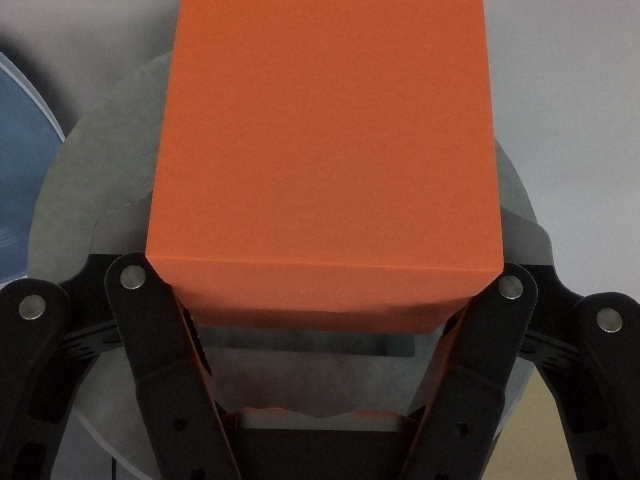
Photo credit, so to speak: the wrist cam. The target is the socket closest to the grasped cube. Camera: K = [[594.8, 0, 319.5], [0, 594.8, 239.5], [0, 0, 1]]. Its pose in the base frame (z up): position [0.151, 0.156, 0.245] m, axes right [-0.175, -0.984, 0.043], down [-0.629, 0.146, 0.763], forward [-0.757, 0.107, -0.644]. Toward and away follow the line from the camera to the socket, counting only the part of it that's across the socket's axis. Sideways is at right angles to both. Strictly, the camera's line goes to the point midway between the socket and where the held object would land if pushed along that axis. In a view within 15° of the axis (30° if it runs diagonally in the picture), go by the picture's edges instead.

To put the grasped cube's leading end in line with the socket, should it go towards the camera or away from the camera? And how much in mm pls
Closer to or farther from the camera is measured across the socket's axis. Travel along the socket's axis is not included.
0.6 mm towards
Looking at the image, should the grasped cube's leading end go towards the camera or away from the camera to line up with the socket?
Towards
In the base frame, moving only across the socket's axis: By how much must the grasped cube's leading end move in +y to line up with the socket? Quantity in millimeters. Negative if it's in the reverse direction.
1.2
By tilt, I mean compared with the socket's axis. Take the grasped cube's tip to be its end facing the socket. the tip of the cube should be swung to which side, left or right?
left
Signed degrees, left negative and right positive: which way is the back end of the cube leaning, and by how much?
-8°
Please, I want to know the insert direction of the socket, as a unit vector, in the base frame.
[-0.88, 0.32, -0.35]
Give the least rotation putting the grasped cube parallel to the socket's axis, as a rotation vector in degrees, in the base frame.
[3, -1, -8]
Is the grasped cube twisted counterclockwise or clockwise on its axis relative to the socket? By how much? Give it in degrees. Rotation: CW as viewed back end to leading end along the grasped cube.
1° clockwise
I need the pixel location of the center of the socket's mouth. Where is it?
(306, 242)
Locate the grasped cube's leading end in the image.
(319, 224)
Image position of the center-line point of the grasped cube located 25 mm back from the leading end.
(323, 185)
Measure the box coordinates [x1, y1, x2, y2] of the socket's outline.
[183, 134, 415, 358]
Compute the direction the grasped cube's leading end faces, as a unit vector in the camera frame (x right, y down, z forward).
[-0.03, 0.35, 0.94]
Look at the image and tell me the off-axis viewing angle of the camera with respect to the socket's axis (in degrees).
21
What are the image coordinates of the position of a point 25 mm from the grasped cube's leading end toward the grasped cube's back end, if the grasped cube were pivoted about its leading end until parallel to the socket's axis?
(337, 187)
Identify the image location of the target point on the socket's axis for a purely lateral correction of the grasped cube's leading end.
(315, 224)
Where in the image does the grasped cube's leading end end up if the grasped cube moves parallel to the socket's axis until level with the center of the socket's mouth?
(310, 242)
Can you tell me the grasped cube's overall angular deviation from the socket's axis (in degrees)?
8
